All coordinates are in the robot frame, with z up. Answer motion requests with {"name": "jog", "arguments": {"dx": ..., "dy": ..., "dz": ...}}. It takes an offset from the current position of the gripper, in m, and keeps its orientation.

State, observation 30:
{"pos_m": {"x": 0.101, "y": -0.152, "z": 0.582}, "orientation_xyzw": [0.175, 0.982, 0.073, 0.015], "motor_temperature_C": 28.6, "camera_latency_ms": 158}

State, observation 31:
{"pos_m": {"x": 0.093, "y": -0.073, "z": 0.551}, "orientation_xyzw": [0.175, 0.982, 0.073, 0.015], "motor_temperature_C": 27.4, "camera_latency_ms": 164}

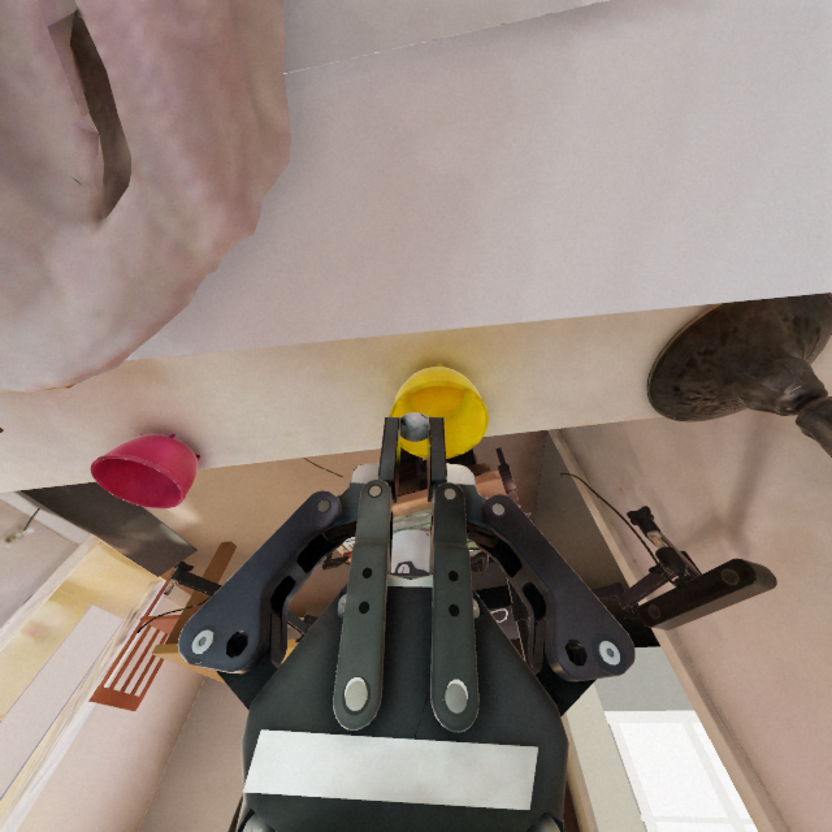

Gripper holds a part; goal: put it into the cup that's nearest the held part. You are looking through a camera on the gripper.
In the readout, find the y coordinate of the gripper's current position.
-0.073 m
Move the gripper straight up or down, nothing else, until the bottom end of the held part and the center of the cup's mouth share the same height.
{"name": "jog", "arguments": {"dx": 0.000, "dy": 0.000, "dz": -0.012}}
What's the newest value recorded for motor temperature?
27.4 C
